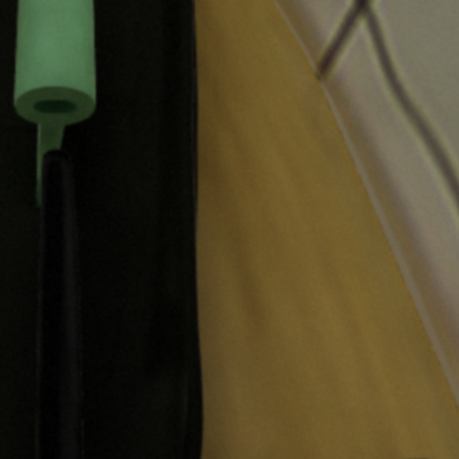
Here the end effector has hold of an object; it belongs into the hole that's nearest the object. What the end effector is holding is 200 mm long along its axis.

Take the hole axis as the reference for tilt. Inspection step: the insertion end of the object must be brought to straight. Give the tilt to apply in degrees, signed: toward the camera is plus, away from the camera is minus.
-15°

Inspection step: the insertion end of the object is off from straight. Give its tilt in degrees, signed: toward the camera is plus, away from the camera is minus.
15°

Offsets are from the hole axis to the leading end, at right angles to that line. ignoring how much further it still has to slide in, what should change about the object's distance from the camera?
make it farther

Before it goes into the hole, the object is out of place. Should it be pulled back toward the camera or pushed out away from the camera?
Pushed out

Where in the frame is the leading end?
(56, 149)

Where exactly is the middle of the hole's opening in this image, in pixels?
(55, 106)

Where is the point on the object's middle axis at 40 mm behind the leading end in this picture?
(56, 433)

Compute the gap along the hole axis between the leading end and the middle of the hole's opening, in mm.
8 mm

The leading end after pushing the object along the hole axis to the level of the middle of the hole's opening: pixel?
(56, 102)

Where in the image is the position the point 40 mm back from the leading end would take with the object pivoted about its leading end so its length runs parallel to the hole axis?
(54, 437)
